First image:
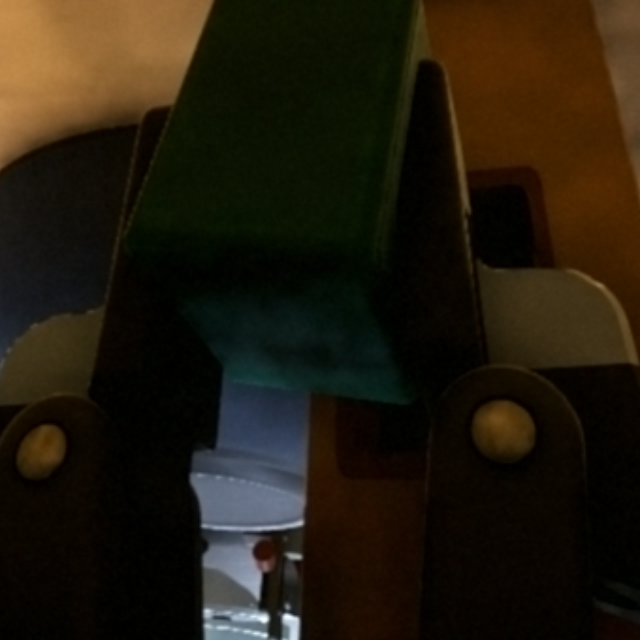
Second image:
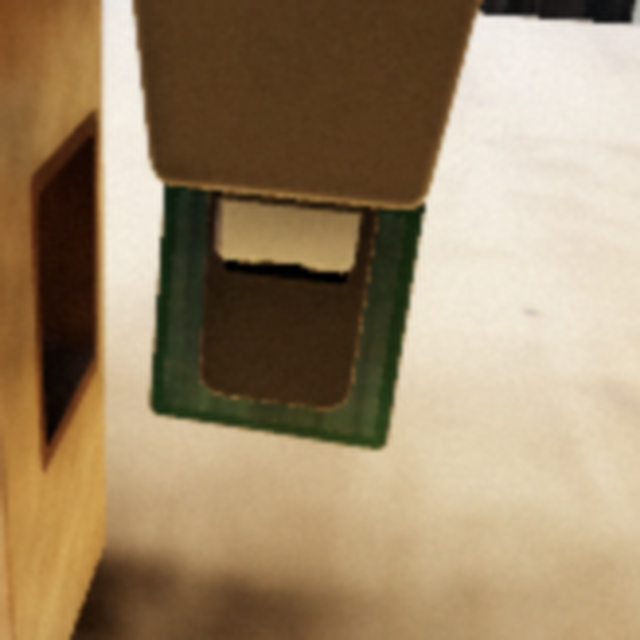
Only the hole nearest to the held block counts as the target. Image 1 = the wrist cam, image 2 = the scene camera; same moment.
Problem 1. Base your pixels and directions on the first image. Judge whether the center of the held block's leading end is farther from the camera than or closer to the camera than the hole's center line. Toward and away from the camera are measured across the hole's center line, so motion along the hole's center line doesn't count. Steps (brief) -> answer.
The first image: leading end at (343, 258), hole at (445, 307)
The second image: leading end at (171, 272), hole at (70, 288)
Let g be the gap along the axis, d the offset away from the first image's camera, and s the offset to the right in the first image
s ≈ -11.3 mm
In the first image it looks 9.5 mm out along the axis: 0.44 g + 0.89 d + 0.09 s = 9.5
In the second image it looks 15.6 mm out along the axis: 0.97 g + 0.19 d - 0.18 s = 15.6
Solving: g = 12.9 mm, d = 5.4 mm
Answer: farther
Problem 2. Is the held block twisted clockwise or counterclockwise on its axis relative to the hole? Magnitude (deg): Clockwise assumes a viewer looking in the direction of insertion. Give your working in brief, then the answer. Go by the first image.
Across its leading end, its midline runs from (258, 252) to (436, 265)
Matched to the hole, that would run from (256, 264) to (436, 252)
So it's rolled about 9° clockwise
Answer: clockwise, 9°
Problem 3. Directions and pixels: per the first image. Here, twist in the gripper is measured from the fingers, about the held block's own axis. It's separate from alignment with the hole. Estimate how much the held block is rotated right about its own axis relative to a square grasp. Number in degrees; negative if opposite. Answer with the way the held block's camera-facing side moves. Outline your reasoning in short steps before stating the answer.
Across its leading end, its midline runs from (258, 252) to (436, 265)
Square in the fingers, that would run from (256, 266) to (436, 250)
So it's rolled about 11° left
Answer: -11
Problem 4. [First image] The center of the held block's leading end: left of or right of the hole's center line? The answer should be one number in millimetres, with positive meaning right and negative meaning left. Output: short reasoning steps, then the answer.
Leading end at (343, 258), hole at (445, 307)
Gap along the axis ≈ 13.0 mm
Pushed straight in, it lands at (362, 300)
Its miss has a component of 76.0 px left
Scale that way ≈ 6.75 px/mm
Offset = 76.0 / 6.75 = 11.3 mm
Answer: -11.3
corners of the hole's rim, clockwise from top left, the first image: (354, 198), (526, 183), (566, 451), (351, 452)
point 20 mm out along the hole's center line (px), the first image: (426, 238)
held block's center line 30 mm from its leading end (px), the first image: (291, 127)
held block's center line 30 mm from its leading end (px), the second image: (363, 298)
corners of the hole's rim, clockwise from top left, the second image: (93, 130), (95, 354), (45, 452), (35, 197)
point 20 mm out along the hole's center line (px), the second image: (203, 304)
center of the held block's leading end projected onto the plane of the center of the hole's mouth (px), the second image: (92, 263)
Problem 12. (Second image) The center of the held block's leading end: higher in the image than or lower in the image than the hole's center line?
higher
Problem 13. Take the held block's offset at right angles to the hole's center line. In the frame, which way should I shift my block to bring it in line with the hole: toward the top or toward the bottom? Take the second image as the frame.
bottom
